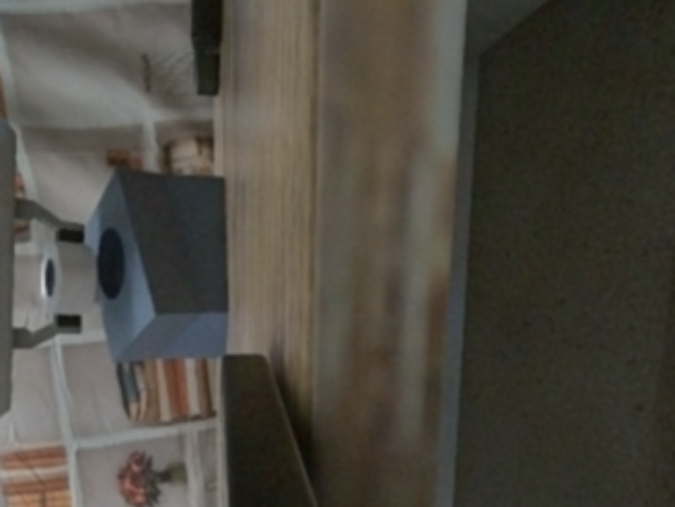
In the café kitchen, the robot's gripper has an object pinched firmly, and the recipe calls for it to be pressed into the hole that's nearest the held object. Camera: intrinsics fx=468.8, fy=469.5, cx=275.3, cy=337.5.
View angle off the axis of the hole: 69°
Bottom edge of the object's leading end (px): (83, 314)
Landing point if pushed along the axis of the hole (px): (104, 280)
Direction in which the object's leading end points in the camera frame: [0.77, 0.00, 0.63]
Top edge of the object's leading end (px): (86, 244)
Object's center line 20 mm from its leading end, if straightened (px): (57, 279)
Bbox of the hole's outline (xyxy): [97, 227, 124, 299]
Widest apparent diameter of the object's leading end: 71 px
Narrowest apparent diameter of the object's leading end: 22 px

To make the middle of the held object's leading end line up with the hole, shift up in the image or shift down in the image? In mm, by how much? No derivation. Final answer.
Up, 12.5 mm

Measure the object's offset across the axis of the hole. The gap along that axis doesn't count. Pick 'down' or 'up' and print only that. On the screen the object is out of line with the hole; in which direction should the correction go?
up
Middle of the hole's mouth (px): (110, 263)
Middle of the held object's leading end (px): (85, 279)
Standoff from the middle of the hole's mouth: 14.7 mm

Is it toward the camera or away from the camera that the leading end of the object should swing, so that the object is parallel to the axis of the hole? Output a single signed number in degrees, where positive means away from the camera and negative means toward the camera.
1

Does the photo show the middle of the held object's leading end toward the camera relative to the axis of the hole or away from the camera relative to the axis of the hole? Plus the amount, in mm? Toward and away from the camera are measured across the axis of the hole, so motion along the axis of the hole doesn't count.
Unclear from this view: somewhere between 7.0 mm away and 24.0 mm away. A closer look or another angle would help.
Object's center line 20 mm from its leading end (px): (56, 277)

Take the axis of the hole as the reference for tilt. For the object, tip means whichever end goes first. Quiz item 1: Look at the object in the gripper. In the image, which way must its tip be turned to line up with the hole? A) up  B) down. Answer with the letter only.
A

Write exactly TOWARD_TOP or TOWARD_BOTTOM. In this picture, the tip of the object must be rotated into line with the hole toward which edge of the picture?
TOWARD_TOP
